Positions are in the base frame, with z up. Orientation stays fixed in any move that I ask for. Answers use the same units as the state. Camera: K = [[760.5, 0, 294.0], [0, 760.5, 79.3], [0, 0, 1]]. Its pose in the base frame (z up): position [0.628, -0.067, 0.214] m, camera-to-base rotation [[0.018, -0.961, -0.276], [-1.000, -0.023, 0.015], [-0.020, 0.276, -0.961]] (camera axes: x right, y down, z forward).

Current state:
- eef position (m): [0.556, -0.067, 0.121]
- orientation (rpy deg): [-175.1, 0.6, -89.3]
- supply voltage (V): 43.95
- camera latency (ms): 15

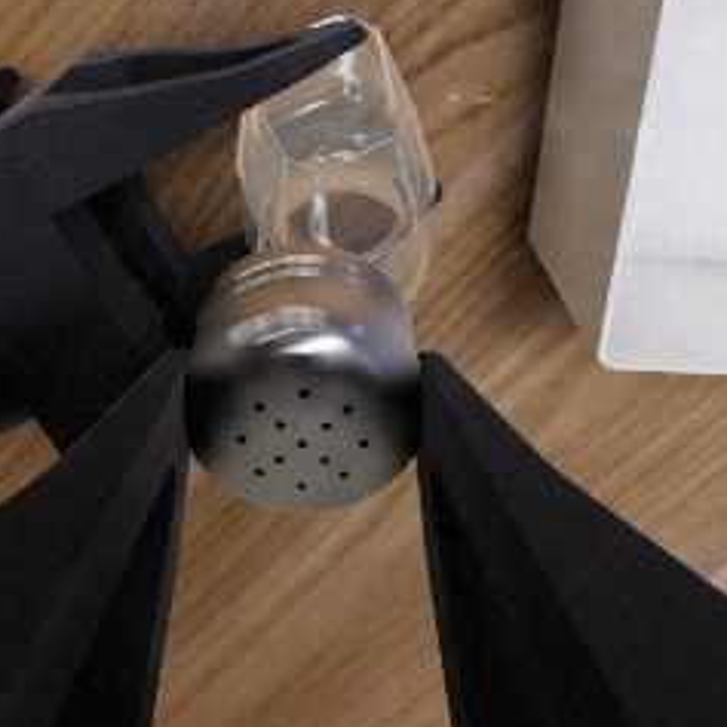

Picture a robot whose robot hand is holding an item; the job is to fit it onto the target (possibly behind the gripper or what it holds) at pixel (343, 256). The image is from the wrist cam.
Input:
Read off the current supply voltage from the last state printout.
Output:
43.95 V
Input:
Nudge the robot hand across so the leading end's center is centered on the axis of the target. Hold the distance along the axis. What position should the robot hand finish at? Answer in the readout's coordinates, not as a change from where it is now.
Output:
[0.561, -0.074, 0.121]
